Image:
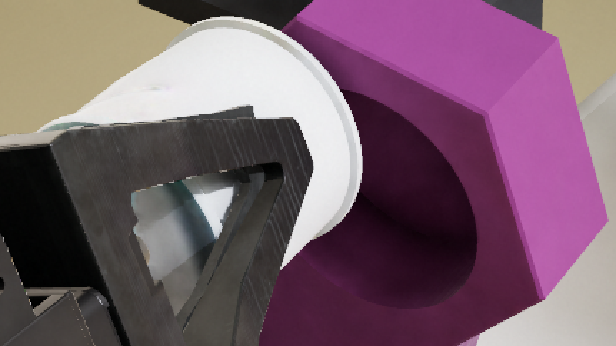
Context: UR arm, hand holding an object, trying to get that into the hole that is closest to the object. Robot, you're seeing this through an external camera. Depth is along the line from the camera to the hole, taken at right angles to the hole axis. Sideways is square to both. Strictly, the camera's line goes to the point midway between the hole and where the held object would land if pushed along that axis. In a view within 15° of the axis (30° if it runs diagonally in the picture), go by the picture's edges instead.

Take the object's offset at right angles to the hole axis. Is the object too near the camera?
No

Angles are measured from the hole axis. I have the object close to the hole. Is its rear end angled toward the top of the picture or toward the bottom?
Top

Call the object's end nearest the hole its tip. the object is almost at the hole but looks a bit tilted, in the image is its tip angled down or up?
its tip is angled down.

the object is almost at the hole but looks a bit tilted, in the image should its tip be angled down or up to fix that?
its tip should be angled up.

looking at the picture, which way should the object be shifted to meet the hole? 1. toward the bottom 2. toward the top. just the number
1

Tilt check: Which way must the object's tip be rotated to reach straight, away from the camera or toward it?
The tip must be rotated 6° toward the camera.
